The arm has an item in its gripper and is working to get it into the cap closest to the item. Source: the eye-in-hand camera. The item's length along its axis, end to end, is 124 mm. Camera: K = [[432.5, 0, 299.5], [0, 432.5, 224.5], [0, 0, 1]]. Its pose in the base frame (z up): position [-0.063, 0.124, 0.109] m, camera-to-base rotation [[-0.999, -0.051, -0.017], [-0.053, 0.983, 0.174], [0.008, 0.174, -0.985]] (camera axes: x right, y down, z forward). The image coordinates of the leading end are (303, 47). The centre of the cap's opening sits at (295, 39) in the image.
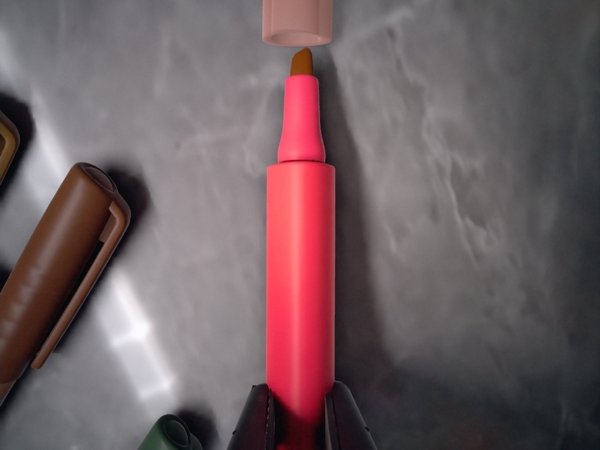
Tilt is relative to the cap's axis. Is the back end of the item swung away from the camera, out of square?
No
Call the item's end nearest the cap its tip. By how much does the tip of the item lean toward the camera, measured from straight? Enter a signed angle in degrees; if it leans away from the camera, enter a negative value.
-10°
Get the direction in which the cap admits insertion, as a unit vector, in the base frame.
[0.03, -1.00, 0.01]
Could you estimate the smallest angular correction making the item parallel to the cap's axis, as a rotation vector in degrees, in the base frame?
[-10, 0, -1]
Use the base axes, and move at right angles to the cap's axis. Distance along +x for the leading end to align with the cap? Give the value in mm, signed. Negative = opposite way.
2
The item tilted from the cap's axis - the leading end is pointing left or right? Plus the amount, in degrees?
Left, 1 degree
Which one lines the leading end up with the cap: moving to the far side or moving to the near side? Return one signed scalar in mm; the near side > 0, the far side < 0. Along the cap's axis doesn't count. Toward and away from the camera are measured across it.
-1
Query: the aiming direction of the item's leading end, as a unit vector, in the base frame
[0.05, -0.98, -0.17]
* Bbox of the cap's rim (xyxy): [271, 33, 319, 44]
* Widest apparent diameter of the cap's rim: 48 px
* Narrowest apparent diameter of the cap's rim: 12 px
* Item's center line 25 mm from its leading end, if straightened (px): (301, 161)
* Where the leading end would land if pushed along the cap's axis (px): (304, 38)
